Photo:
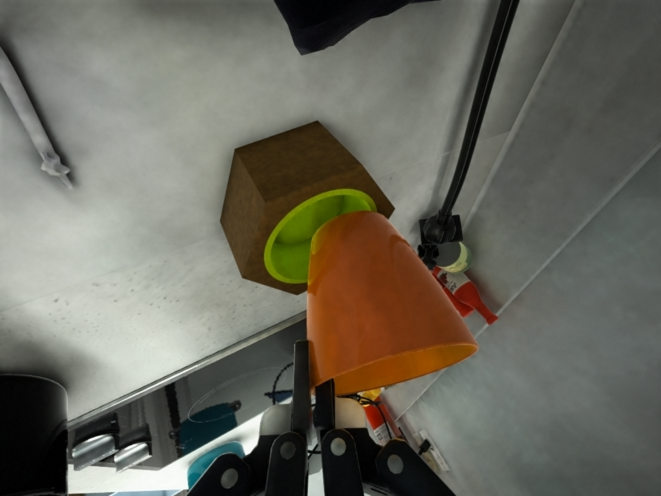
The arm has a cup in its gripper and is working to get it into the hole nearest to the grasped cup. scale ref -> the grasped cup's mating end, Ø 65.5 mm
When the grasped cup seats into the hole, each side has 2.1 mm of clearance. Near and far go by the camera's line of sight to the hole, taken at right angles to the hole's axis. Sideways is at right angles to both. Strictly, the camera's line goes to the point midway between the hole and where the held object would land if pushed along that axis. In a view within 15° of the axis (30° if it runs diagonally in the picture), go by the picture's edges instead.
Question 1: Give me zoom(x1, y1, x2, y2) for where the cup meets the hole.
zoom(220, 80, 590, 450)
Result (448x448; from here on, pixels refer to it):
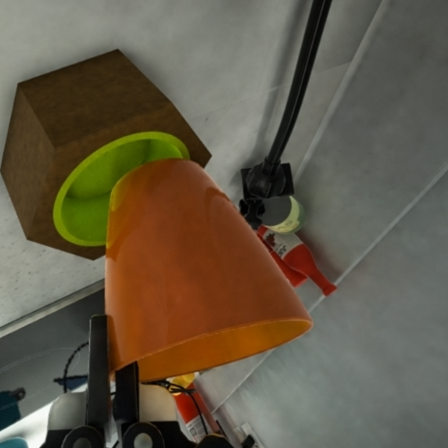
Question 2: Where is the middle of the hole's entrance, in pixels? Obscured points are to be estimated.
[126, 195]
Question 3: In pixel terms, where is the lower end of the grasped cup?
[158, 189]
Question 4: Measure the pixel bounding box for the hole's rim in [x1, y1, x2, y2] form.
[61, 139, 184, 241]
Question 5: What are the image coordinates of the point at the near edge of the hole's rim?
[96, 158]
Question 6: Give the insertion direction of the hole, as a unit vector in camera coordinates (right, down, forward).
[-0.46, -0.68, 0.56]
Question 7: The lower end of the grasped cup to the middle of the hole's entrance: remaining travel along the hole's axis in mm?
7 mm
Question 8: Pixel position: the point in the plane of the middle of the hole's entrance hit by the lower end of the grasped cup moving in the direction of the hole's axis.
[151, 180]
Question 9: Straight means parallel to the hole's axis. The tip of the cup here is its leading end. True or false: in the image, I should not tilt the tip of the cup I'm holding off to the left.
False
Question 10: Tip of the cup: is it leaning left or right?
Right.
